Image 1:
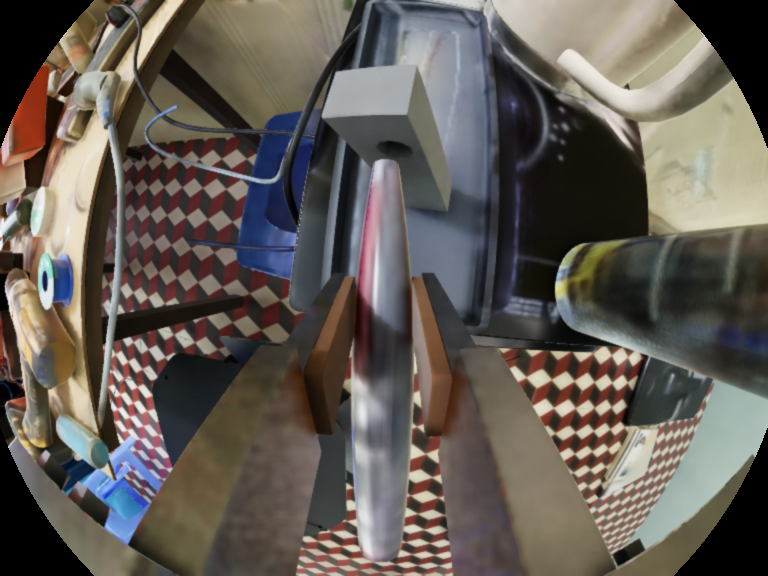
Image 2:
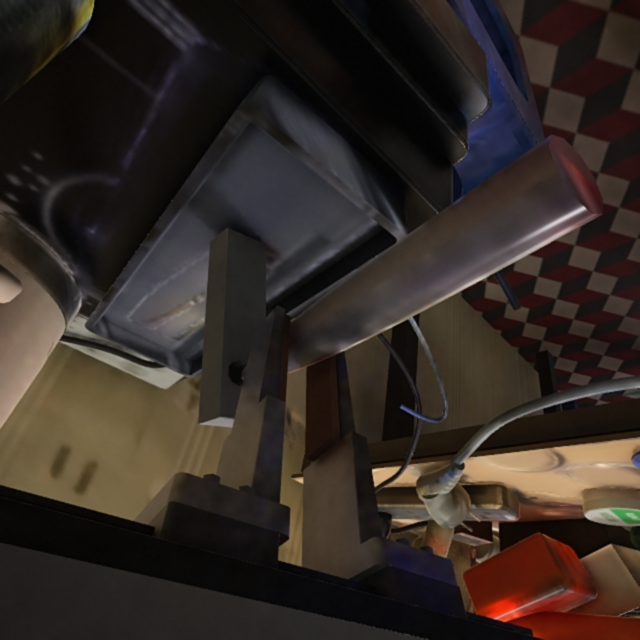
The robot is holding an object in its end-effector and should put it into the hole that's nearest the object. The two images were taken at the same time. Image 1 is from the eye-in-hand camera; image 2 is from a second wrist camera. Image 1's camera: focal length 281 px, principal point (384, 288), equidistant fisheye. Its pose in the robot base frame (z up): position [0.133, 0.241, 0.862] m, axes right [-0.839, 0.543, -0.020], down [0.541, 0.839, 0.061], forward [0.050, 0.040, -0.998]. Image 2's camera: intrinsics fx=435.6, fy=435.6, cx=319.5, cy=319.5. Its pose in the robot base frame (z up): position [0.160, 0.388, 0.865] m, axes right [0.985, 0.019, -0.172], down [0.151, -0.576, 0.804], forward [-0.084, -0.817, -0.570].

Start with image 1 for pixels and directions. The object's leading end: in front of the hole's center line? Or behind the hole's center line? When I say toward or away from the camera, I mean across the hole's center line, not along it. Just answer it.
In front
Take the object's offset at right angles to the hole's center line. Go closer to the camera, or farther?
Farther.
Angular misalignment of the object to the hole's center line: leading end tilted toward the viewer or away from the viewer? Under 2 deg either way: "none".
Away
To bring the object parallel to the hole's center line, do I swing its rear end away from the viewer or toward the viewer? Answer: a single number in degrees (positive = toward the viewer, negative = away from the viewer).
-3.1
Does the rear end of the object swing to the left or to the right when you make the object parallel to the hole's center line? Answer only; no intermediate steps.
Left
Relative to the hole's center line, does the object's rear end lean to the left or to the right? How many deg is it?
Right, 9.4 deg
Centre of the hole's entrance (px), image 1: (394, 149)
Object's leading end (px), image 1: (385, 164)
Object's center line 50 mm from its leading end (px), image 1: (383, 328)
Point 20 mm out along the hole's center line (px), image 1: (383, 206)
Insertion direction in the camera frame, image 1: [0.18, -0.98, -0.06]
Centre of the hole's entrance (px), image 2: (239, 372)
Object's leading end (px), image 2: (249, 375)
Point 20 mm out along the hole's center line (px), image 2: (265, 361)
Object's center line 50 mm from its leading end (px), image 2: (308, 339)
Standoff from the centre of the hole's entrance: 6.9 mm
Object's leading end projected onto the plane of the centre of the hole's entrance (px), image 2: (240, 379)
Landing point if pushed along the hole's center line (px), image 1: (389, 145)
